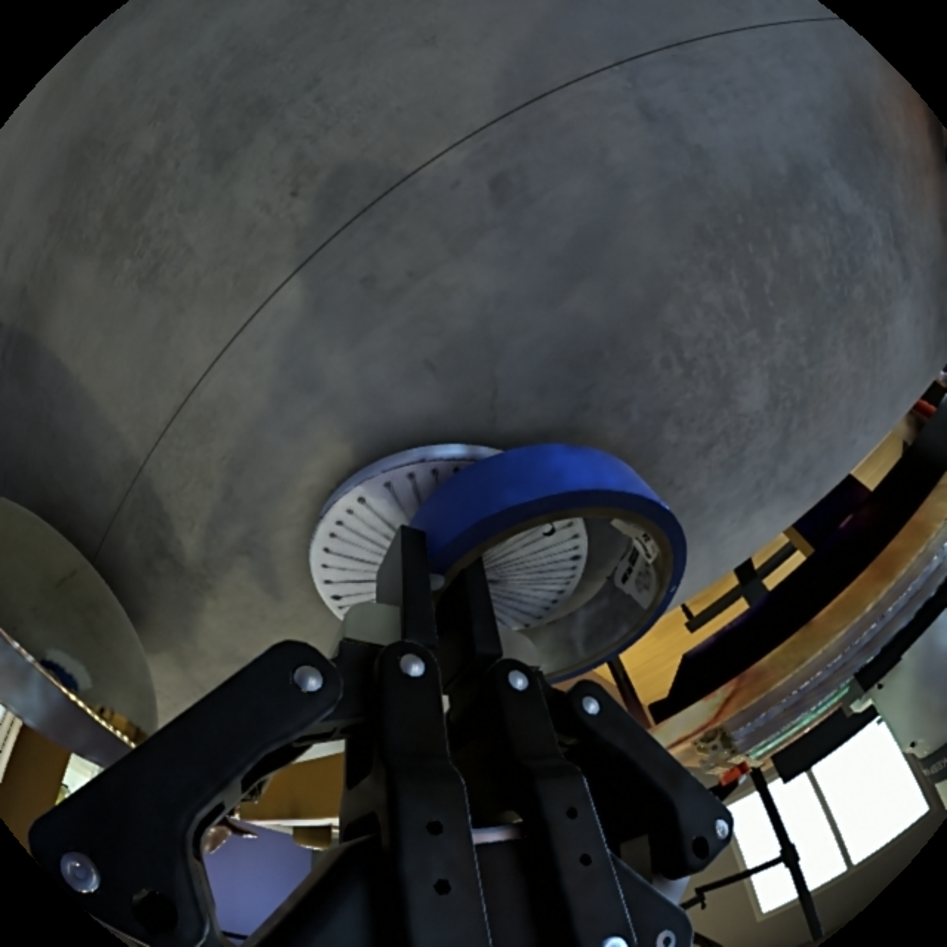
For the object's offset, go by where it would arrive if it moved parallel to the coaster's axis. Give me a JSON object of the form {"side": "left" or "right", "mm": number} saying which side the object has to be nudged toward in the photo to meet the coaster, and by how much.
{"side": "left", "mm": 29.4}

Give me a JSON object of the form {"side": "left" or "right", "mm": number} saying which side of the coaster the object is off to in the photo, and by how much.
{"side": "right", "mm": 29.4}

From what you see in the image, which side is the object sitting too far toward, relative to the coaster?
The right

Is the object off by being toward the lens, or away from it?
Toward the lens, 3.4 mm.

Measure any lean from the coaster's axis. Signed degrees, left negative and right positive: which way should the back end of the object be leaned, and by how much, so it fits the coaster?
-3°

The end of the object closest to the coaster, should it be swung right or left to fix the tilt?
It should be swung right.
